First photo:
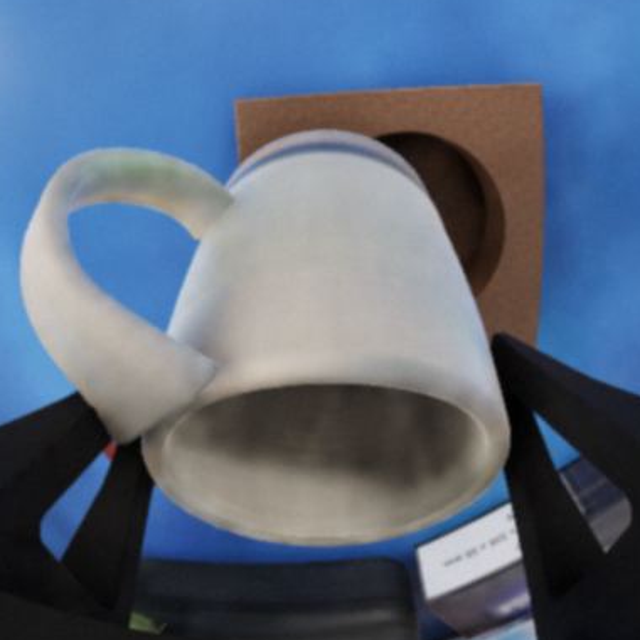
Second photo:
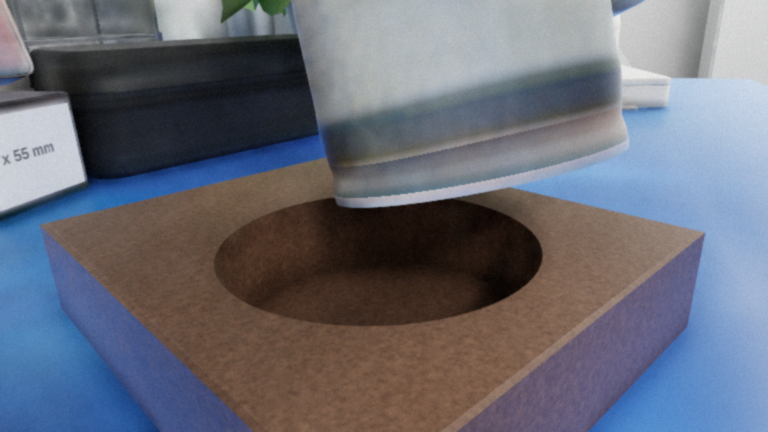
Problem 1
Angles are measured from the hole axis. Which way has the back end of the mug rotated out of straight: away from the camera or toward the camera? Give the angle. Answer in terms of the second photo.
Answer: Away from the camera, 10°
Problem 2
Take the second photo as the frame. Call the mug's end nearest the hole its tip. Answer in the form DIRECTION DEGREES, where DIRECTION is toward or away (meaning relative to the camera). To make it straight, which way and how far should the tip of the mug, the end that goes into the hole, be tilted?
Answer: away 10
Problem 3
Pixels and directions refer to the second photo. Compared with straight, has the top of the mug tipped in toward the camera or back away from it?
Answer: It has tipped 10 degrees back away from the camera.
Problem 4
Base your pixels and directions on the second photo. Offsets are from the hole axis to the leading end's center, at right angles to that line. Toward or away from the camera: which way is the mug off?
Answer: Away from the camera
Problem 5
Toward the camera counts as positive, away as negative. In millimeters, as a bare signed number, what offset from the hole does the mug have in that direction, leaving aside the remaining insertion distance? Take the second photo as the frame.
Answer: -20.0
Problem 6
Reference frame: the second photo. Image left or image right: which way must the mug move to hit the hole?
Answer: Image left
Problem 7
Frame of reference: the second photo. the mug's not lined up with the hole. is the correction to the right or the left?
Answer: to the left
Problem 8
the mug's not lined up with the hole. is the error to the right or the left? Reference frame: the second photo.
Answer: to the right
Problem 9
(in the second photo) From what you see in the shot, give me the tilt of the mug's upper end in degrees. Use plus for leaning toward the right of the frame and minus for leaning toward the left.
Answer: -11°
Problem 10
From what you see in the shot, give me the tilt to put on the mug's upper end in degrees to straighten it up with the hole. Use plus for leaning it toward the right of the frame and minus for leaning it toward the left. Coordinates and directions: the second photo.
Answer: 11°
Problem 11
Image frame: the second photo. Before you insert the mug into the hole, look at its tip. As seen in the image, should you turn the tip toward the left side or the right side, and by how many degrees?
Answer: The left side, 11 degrees
